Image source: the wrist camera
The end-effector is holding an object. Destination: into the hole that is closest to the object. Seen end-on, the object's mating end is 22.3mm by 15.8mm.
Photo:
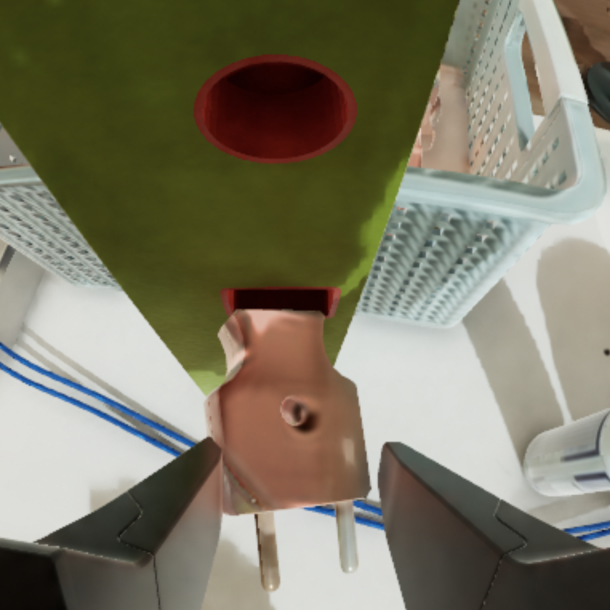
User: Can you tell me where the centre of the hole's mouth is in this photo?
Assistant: (280, 304)
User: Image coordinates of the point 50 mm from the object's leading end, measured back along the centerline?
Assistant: (296, 543)
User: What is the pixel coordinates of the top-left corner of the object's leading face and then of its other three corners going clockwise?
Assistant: (230, 305), (326, 307), (301, 330), (214, 330)
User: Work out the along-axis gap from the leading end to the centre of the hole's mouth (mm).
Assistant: 4 mm
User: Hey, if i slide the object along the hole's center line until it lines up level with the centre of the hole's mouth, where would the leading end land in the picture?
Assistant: (269, 304)
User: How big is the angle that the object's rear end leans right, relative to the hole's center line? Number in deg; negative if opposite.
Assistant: 7
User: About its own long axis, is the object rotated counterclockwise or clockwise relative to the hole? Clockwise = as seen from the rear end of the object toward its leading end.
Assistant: clockwise
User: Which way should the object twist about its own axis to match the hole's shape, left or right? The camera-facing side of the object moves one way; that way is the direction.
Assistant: left
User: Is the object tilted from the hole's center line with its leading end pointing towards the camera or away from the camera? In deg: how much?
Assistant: 0 deg
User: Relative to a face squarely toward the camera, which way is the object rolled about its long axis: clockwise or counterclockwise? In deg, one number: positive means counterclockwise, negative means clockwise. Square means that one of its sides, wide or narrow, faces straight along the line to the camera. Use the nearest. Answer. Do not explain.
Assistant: -21
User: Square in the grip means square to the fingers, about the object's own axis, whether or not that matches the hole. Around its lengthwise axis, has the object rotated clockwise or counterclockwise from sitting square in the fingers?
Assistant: clockwise
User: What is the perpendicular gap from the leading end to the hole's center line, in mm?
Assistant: 3 mm
